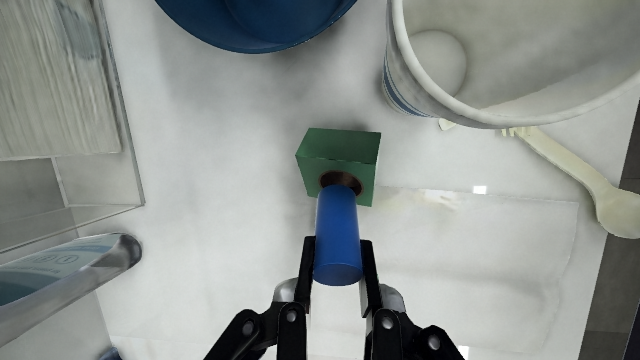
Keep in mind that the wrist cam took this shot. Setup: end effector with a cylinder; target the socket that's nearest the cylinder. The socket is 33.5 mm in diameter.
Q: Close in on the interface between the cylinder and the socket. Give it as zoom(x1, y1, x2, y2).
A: zoom(260, 140, 440, 320)
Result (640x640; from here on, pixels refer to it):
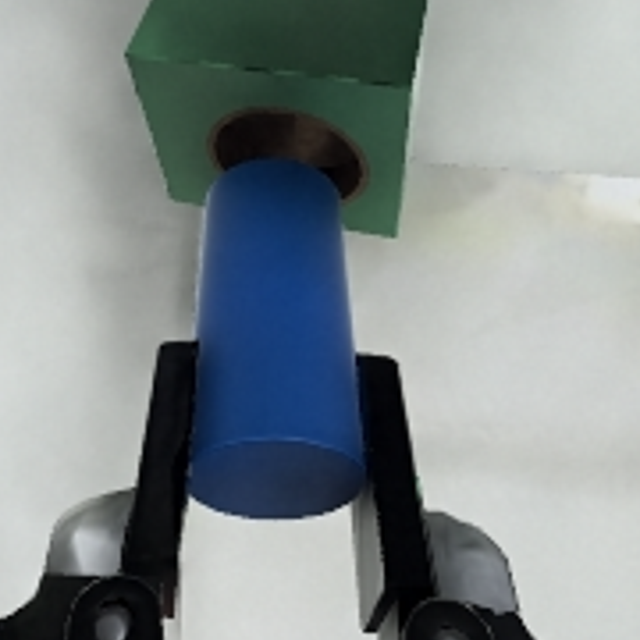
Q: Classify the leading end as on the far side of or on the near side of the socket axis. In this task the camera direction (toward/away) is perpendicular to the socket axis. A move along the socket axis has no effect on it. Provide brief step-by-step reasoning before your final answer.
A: Leading end at [272, 206], socket at [286, 162]
Gap along the axis ≈ 9.7 mm
Pushed straight in, it lands at [282, 171]
Its miss has a component of 9.5 px to the far side
Scale that way ≈ 2.59 px/mm
Offset = 9.5 / 2.59 = 3.7 mm
=> Far side
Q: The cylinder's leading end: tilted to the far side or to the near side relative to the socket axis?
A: Far side
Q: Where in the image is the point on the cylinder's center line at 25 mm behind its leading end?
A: [273, 299]
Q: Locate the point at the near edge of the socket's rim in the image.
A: [299, 116]
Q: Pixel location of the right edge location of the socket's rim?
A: [359, 184]
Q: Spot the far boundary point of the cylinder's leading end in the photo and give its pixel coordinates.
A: [262, 249]
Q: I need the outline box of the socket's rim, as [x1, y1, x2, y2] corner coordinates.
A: [214, 112, 361, 206]
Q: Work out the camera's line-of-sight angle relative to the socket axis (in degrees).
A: 54
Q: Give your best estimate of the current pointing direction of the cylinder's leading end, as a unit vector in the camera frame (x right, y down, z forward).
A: [0.05, -0.66, 0.75]
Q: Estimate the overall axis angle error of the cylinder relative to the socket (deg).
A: 17
